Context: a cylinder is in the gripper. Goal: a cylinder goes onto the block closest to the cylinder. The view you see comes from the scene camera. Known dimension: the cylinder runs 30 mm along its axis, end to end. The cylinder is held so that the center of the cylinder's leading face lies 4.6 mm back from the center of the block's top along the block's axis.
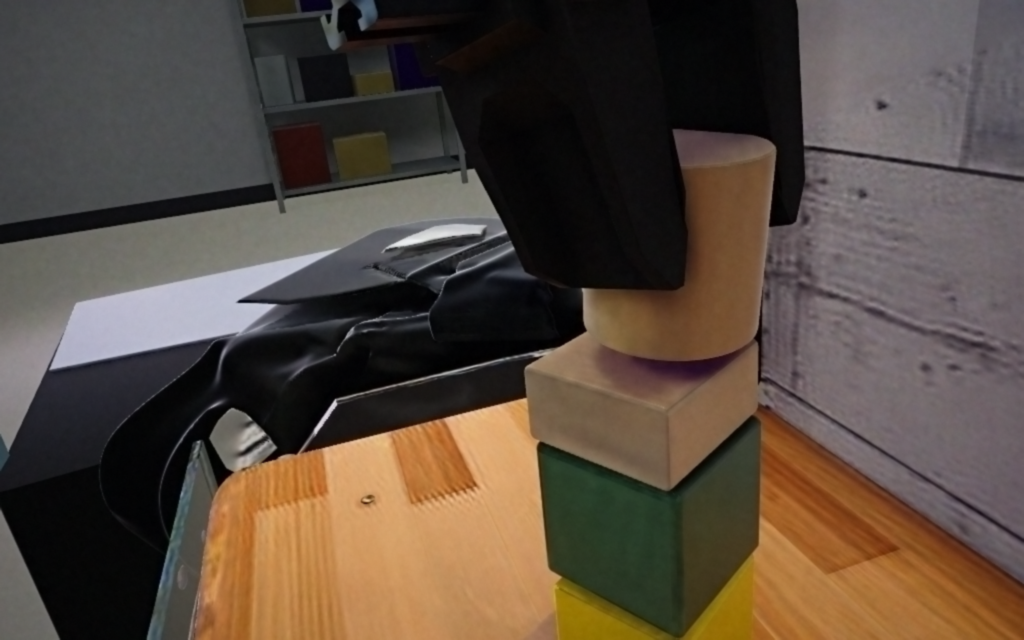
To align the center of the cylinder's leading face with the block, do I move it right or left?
Left

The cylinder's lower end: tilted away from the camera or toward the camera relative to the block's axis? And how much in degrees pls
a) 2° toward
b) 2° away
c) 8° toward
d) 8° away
b

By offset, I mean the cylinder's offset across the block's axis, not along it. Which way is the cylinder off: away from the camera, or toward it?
away

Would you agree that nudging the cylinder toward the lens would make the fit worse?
No

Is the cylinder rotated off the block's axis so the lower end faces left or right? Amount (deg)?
4° left

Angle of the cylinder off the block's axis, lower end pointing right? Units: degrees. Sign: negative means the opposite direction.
-4
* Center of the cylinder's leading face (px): [668, 322]
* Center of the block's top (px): [640, 351]
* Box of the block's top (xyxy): [520, 308, 761, 410]
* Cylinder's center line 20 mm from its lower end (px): [673, 208]
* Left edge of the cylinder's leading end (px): [583, 320]
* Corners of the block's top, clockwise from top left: [520, 365], [620, 308], [761, 337], [668, 410]
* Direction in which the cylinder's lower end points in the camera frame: [0.05, 0.91, 0.42]
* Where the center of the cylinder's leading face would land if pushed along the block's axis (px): [669, 346]
